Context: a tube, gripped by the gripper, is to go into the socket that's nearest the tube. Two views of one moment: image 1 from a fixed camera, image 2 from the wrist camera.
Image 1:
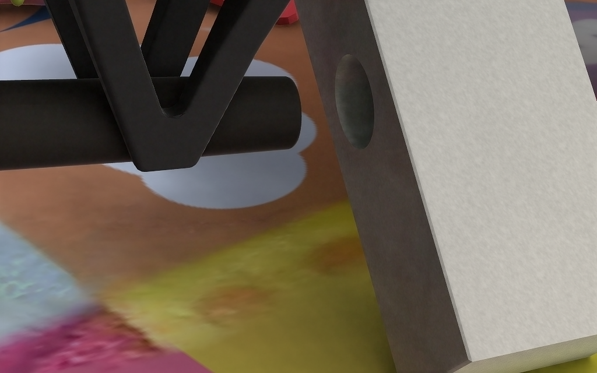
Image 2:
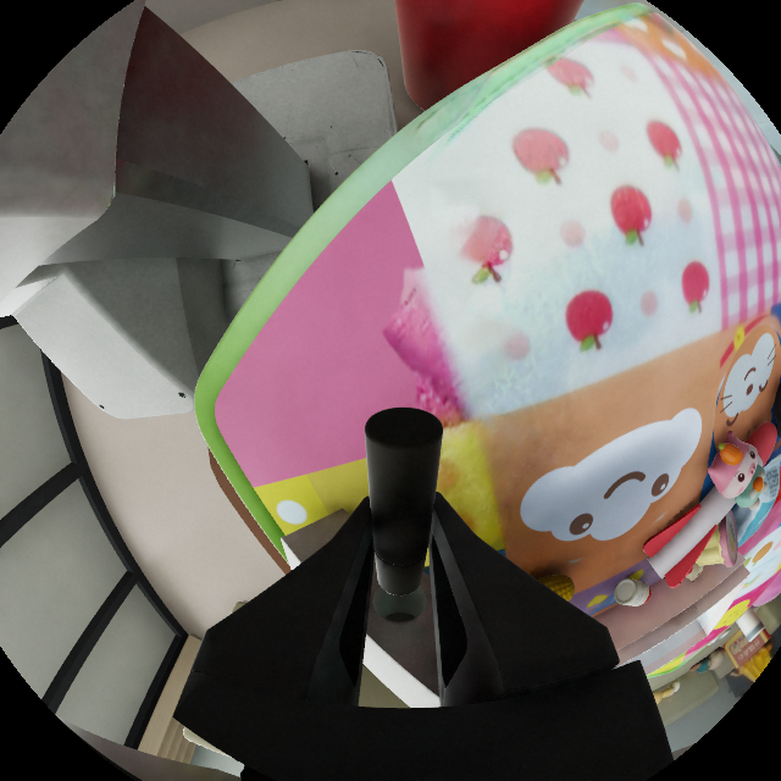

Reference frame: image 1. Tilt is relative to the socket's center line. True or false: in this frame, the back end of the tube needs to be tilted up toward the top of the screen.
False
